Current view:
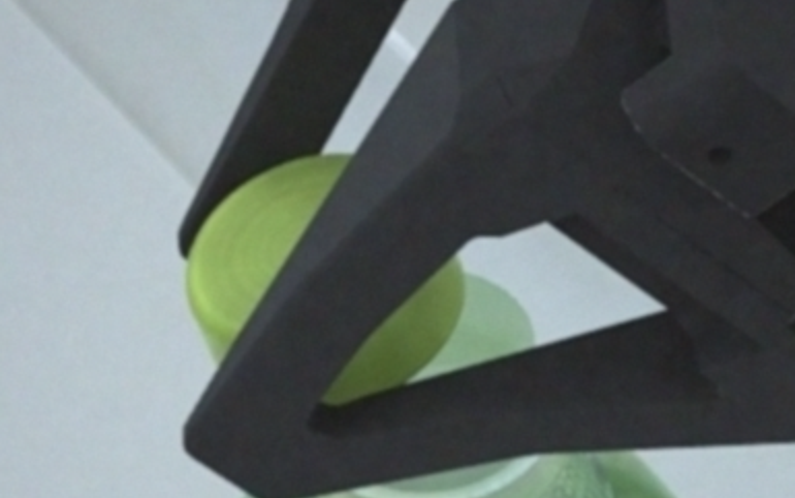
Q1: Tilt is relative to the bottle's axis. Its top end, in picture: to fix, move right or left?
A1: right
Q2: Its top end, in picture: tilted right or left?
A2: left
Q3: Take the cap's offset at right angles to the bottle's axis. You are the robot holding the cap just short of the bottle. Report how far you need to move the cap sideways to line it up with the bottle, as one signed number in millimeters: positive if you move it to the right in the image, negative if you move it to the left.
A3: +9.1 mm
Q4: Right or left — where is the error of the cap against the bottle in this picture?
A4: Left
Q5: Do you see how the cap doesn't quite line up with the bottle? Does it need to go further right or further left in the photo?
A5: It needs to go further right.
